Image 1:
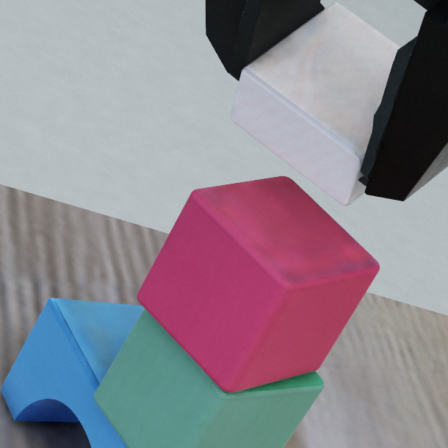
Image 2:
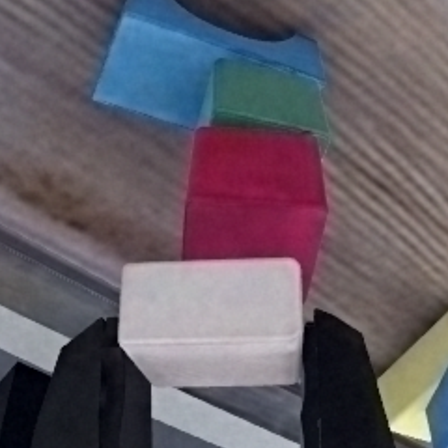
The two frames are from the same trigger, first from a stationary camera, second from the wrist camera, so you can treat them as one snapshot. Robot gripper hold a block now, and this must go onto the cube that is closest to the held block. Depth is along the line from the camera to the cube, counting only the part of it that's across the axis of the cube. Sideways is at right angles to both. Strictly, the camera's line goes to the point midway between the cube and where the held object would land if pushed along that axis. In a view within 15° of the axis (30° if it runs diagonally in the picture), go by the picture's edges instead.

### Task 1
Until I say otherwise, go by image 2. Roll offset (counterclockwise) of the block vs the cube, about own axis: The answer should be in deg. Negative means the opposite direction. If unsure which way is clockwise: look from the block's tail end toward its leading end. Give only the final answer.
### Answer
+10.2

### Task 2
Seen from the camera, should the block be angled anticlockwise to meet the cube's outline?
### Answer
No

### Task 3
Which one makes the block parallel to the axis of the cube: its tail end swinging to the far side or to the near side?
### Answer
near side

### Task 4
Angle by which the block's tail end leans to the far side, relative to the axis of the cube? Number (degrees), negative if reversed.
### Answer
+23.3

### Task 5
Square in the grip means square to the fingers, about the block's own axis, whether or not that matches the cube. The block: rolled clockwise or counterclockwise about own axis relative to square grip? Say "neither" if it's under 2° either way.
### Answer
neither

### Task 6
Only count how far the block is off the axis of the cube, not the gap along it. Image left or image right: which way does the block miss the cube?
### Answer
Image left

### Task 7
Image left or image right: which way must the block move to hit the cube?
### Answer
Image right

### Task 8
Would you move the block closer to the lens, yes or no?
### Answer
No

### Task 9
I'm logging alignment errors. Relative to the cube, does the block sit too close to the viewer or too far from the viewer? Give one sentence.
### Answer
It sits too close to the viewer.

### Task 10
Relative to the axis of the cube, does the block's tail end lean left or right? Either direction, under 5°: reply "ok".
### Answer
ok

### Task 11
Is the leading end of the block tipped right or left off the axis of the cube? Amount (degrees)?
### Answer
0.3° right
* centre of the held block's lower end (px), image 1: (332, 128)
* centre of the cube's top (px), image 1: (290, 226)
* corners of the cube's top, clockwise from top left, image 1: (192, 185), (289, 171), (386, 265), (290, 286)
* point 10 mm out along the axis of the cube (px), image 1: (313, 187)
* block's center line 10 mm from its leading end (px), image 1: (343, 94)
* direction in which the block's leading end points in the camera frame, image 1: [-0.11, 0.62, 0.77]
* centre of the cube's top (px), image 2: (250, 258)
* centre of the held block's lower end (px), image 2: (218, 290)
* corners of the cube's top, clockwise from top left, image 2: (185, 197), (330, 209), (305, 311), (178, 303)
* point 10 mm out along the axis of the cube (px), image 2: (251, 291)
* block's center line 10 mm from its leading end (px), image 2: (217, 340)
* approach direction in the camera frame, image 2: [-0.04, -0.73, 0.69]
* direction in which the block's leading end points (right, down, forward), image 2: [-0.02, -0.94, 0.34]
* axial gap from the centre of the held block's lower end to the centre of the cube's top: 18.0 mm
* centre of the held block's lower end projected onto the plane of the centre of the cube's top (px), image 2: (219, 229)
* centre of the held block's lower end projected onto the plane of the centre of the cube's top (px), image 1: (290, 198)

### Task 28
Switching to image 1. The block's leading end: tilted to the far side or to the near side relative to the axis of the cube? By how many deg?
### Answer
21.5° to the far side

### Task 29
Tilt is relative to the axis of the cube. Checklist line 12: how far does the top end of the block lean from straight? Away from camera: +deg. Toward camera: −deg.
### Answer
-21.5°
